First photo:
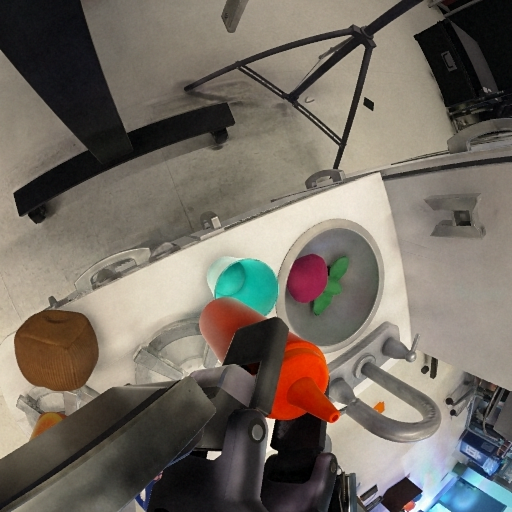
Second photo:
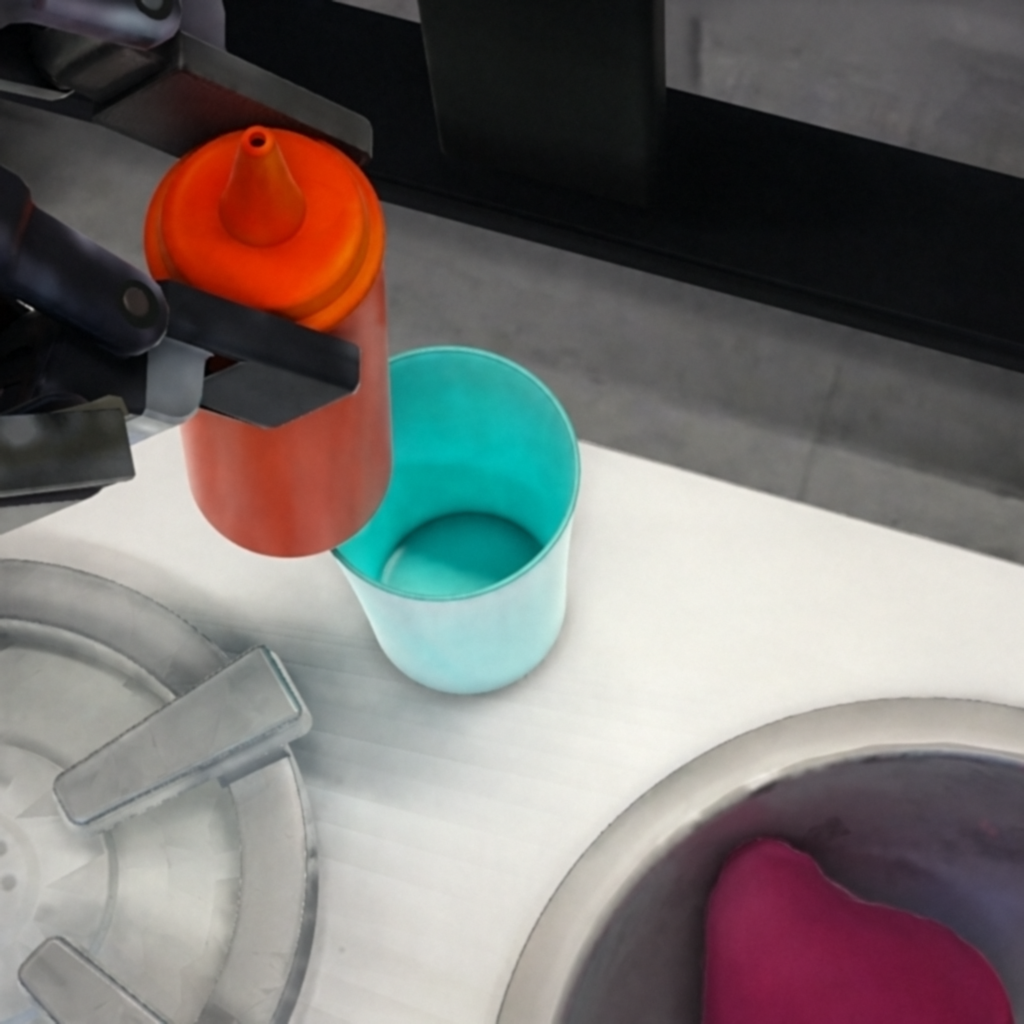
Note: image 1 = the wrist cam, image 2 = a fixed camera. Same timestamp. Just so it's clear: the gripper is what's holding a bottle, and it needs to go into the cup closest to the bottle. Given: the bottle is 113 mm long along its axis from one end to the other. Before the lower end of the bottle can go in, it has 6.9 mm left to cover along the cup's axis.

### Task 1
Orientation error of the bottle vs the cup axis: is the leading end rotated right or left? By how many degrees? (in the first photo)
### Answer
4.1° left
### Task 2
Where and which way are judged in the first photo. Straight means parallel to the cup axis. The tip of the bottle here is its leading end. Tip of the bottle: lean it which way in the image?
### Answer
Right
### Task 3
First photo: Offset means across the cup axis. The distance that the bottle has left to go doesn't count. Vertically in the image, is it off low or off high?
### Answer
Low
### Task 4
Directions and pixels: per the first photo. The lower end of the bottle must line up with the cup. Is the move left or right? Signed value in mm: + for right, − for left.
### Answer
+19.0
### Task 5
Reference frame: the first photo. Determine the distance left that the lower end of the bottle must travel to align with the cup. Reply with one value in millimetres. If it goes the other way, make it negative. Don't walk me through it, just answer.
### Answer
-19.0
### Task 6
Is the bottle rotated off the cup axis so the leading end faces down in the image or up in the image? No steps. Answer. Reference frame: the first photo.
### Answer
down
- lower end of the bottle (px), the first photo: (224, 321)
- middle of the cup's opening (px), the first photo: (248, 292)
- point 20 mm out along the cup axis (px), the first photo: (257, 299)
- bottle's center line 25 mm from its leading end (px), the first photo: (236, 333)
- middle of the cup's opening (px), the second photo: (442, 470)
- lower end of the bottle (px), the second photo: (289, 464)
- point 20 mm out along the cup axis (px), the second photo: (433, 424)
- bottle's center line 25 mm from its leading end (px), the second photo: (284, 405)
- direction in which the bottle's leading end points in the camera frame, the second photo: [-0.04, 0.37, 0.93]
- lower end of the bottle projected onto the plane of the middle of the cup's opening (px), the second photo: (294, 479)
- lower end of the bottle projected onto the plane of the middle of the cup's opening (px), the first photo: (222, 318)
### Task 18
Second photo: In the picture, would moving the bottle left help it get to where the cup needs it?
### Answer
No
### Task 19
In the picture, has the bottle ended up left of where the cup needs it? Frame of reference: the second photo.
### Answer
Yes
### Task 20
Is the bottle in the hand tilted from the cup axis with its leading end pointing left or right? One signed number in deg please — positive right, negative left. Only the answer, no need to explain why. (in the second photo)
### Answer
-4.9
